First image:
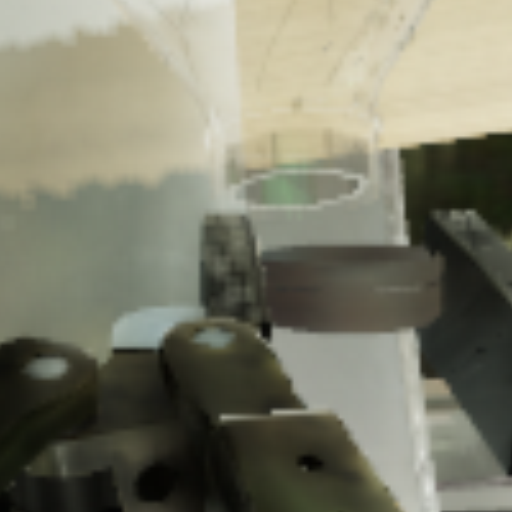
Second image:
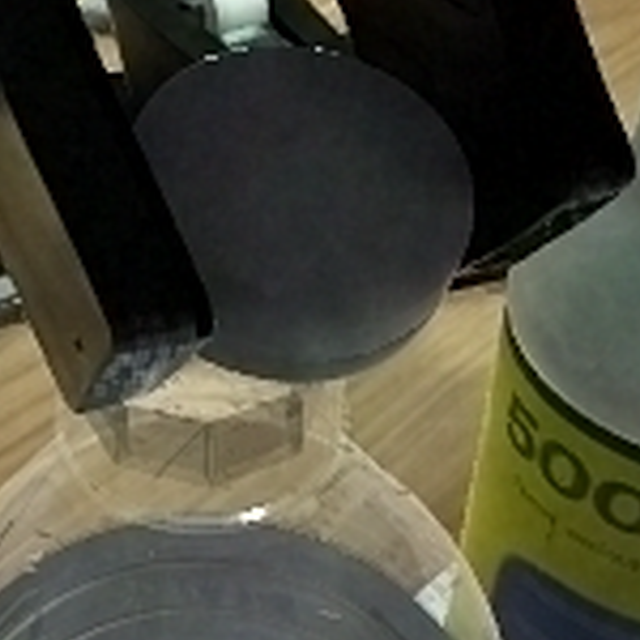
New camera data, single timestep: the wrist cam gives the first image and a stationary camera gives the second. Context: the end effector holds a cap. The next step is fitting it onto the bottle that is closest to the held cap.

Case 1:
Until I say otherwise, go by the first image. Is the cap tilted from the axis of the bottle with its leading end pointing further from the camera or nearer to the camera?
Nearer
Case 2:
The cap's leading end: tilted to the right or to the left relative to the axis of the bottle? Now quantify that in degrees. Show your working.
Leading end at (345, 253)
10 mm back along its center line: (346, 322)
If it were straight, that would be at (352, 322)
The difference has a component of 4.9 px to the left
At about 7.19 px/mm, that's 4.9 / 7.19 = 0.7 mm
Its back end leans asin(0.7 / 10) = 4° that way, so its leading end points to the right
Answer: 4° right
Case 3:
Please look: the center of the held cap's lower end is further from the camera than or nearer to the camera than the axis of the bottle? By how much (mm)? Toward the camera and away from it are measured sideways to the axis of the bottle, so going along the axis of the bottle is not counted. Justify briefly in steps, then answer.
The first image: leading end at (345, 253), bottle at (296, 190)
The second image: leading end at (278, 240), bottle at (199, 344)
Let g be the gap along the axis, d the offset away from the first image's camera, and s the offset to the right in the first image
s ≈ 6.3 mm
In the first image it looks 9.4 mm out along the axis: 0.96 g + 0.27 d - 0.01 s = 9.4
In the second image it looks 8.2 mm out along the axis: 0.75 g - 0.53 d + 0.39 s = 8.2
Solving: g = 9.2 mm, d = 2.2 mm
Answer: 2.2 mm further
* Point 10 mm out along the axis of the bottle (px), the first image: (301, 258)
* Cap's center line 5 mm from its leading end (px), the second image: (290, 202)
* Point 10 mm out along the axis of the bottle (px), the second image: (198, 248)
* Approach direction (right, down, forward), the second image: [0.07, 0.77, 0.63]
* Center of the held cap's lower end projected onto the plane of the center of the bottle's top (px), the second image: (274, 328)
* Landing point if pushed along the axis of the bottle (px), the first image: (340, 190)
